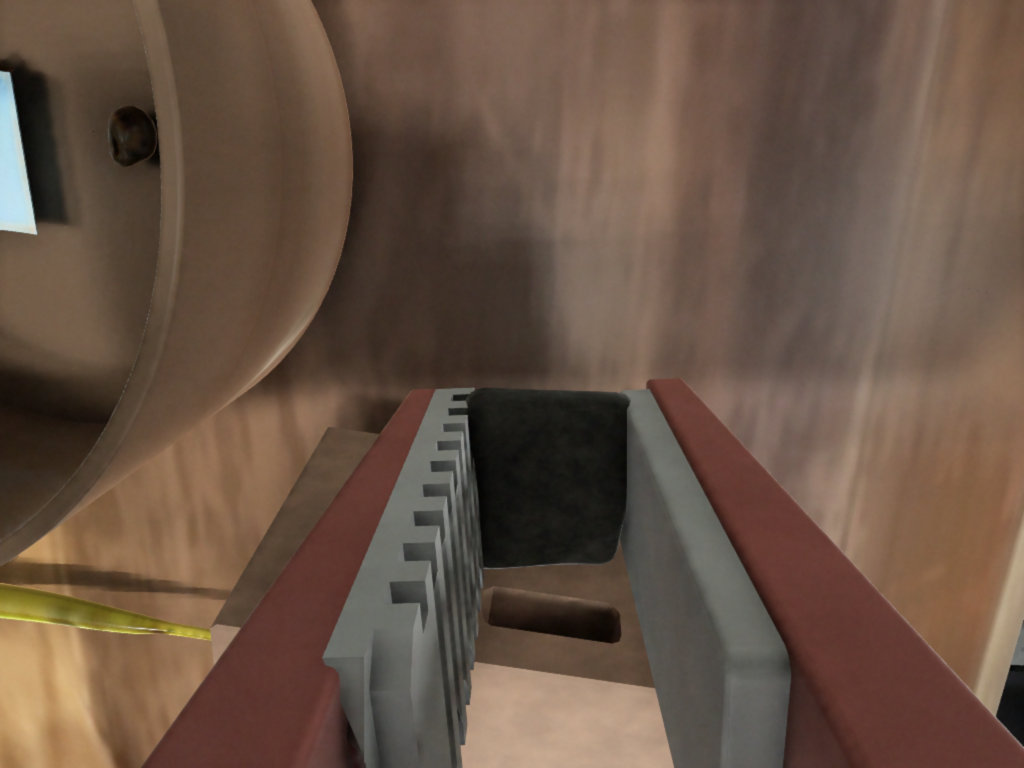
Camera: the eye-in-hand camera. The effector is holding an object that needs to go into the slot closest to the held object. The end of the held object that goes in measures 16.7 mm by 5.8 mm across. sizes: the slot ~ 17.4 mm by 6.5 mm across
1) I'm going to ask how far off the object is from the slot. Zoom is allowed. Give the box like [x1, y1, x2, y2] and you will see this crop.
[350, 378, 740, 768]
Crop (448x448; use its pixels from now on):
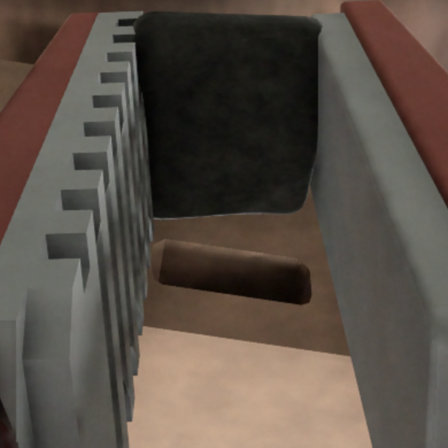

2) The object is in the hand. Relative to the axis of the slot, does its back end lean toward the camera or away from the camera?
toward

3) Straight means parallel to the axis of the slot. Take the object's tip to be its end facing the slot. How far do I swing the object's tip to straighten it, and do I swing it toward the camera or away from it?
4°, toward the camera

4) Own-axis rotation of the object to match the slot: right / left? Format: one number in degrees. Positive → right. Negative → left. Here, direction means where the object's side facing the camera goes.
-4

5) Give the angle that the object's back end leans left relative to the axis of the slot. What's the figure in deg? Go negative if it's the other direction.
6

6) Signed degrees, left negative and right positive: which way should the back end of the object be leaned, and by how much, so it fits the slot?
+6°

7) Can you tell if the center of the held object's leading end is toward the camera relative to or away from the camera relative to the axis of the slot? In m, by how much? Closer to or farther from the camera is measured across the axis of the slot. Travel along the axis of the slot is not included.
toward, 0.0028 m

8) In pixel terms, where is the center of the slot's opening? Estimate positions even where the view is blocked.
(230, 270)

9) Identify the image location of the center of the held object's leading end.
(223, 207)

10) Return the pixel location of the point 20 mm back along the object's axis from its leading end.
(234, 35)

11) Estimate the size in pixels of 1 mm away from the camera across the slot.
7.0

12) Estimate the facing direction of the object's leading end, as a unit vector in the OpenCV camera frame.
[-0.02, 0.86, 0.51]

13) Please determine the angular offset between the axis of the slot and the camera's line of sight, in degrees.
44 deg

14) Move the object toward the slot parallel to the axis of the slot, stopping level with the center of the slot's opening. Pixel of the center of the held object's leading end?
(207, 285)
